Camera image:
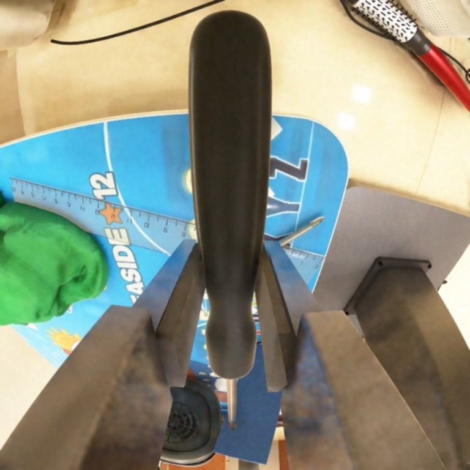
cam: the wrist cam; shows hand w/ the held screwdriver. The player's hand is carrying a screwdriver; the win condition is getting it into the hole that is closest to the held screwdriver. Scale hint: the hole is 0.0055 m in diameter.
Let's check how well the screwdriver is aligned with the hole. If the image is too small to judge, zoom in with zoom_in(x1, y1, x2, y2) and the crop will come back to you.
zoom_in(180, 370, 280, 470)
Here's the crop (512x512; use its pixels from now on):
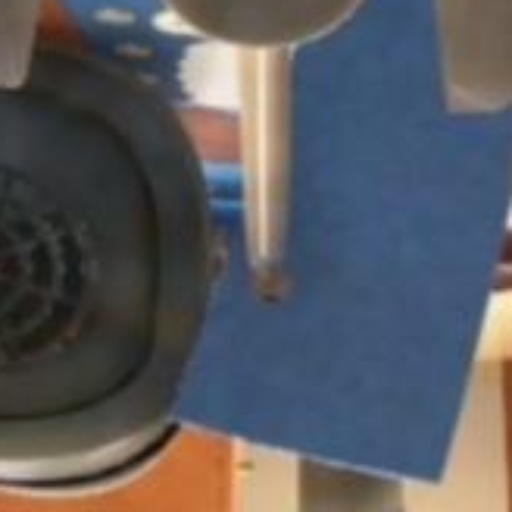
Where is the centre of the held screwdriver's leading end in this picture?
(267, 271)
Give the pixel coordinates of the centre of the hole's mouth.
(270, 283)
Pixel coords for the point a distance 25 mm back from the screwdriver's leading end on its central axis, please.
(266, 198)
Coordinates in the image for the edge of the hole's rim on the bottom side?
(270, 301)
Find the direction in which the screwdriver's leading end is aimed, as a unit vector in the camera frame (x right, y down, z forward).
[0.00, 0.91, 0.41]
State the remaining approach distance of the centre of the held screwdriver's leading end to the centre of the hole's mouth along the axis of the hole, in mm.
Can't tell exactly from nearly end-on: about 13 to 33 mm. A look from the side would settle it.
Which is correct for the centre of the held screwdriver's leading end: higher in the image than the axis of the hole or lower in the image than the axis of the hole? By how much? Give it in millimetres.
lower, 1.6 mm
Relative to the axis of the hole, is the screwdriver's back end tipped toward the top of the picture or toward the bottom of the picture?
up
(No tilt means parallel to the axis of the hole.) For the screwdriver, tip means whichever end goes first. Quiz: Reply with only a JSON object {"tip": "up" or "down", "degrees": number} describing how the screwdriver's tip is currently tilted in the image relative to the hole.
{"tip": "down", "degrees": 12}
